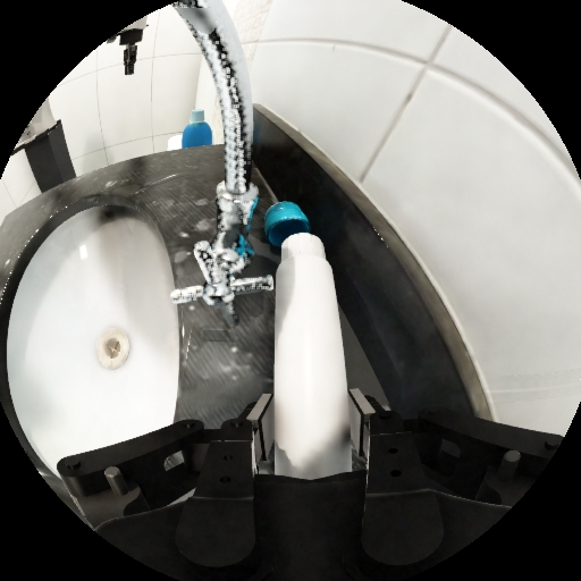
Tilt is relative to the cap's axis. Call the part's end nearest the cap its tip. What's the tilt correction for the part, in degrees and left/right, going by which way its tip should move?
11° left

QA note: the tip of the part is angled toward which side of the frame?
Right

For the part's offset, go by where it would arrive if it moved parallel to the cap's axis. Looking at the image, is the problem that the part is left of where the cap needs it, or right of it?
It's right of it.

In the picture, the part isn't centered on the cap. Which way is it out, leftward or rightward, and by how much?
Rightward, 6.5 mm

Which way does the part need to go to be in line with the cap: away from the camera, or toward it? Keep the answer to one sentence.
It needs to go away from the camera.

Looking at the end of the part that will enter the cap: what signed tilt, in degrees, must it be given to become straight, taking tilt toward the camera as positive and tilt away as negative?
9°

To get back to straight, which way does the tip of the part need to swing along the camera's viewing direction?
Toward the camera
